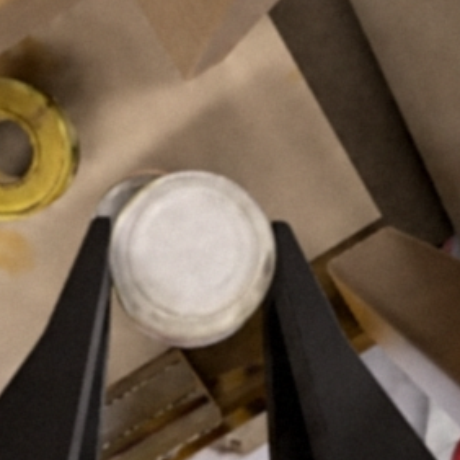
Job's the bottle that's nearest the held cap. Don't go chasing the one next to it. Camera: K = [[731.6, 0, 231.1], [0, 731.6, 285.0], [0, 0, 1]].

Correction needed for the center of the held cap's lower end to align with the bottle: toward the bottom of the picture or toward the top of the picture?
Up
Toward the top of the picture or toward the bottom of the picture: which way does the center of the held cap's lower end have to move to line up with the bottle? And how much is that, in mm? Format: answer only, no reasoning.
Up, 4 mm
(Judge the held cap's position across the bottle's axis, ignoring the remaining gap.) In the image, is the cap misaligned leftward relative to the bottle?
No
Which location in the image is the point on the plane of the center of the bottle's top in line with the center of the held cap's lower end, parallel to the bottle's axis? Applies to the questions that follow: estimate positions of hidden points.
(188, 259)
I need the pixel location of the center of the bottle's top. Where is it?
(149, 243)
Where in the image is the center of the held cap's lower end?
(189, 267)
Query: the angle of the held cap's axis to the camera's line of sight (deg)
12 deg
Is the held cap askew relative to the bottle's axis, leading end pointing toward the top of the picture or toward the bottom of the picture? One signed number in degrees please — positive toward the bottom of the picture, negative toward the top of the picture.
23
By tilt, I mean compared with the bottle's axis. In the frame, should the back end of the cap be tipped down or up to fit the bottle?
down
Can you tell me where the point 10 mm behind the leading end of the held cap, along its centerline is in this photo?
(192, 256)
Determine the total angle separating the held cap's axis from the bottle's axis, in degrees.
23 deg
